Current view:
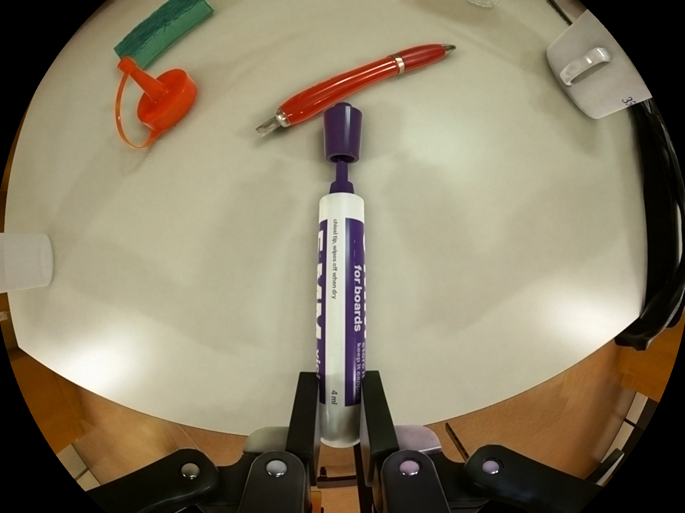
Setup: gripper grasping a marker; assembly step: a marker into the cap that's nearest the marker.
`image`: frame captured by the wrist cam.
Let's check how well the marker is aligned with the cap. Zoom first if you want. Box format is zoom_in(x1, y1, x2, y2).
zoom_in(300, 110, 420, 230)
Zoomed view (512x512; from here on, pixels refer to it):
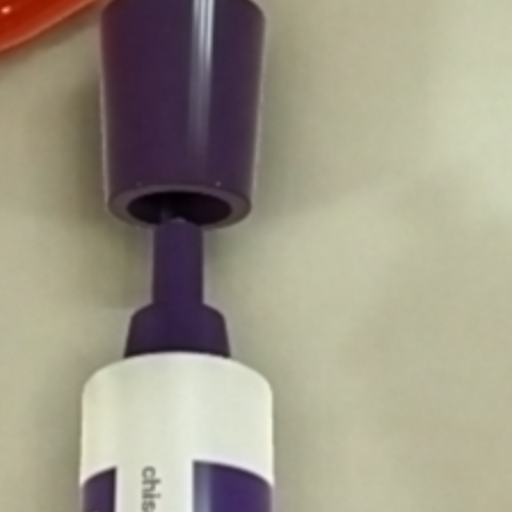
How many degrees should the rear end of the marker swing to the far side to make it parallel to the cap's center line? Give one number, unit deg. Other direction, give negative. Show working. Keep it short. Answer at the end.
If it were straight, the marker would be seen about 70° from end-on
It's seen about 56° from end-on
Its rear end leans 70 - 56 = 14° to the near side, so its leading end points to the far side
Final answer: 14
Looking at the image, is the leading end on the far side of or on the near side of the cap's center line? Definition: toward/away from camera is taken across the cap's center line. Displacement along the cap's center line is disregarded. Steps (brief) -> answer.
Leading end at (178, 217), cap at (179, 209)
Gap along the axis ≈ 3.8 mm
Pushed straight in, it lands at (179, 182)
Its miss has a component of 27.0 px to the near side
Scale that way ≈ 3.49 px/mm
Offset = 27.0 / 3.49 = 7.7 mm
Final answer: Near side
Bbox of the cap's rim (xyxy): [126, 190, 232, 227]
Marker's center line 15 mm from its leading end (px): (177, 352)
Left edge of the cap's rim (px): (126, 209)
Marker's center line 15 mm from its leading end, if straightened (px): (175, 364)
